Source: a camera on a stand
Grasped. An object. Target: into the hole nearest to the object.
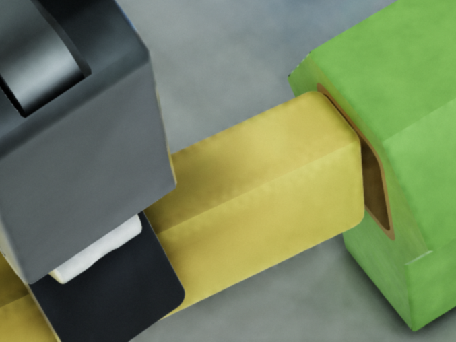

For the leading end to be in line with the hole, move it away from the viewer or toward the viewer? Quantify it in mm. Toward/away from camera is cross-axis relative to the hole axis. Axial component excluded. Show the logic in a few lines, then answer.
Leading end at [345, 152], hole at [356, 162]
Gap along the axis ≈ 1.2 mm
Pushed straight in, it lands at [351, 149]
Its miss has a component of 2.7 px toward the viewer
Scale that way ≈ 1.37 px/mm
Offset = 2.7 / 1.37 = 2.0 mm
Final answer: Away, 2.0 mm
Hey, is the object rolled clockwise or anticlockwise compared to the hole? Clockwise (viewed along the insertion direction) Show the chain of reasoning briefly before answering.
Across its leading end, its midline runs from [323, 126] to [367, 180]
Matched to the hole, that would run from [323, 123] to [367, 182]
So it's rolled about 5° anticlockwise
Final answer: Anticlockwise
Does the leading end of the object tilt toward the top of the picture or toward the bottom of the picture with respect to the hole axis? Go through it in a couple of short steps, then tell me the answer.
Leading end at [345, 152]
50 mm back along its center line: [88, 273]
If it were straight, that would be at [98, 301]
The difference has a component of 28.8 px toward the top of the picture
At about 5.95 px/mm, that's 28.8 / 5.95 = 4.8 mm
Its tail end leans asin(4.8 / 50) = 6° that way, so its leading end points toward the bottom of the picture
Final answer: Down
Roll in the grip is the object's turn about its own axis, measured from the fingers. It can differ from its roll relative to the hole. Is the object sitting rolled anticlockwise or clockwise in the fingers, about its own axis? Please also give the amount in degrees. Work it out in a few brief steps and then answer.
Across its leading end, its midline runs from [323, 126] to [367, 180]
Square in the fingers, that would run from [324, 132] to [367, 174]
So it's rolled about 11° clockwise
Final answer: Clockwise, 11°
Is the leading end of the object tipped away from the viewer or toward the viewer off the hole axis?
Away
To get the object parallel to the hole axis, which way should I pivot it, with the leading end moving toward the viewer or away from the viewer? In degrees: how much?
Toward, 5°
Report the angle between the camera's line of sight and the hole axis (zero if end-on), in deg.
76°
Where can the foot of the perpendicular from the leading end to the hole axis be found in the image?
[350, 166]
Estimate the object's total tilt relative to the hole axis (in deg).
7°
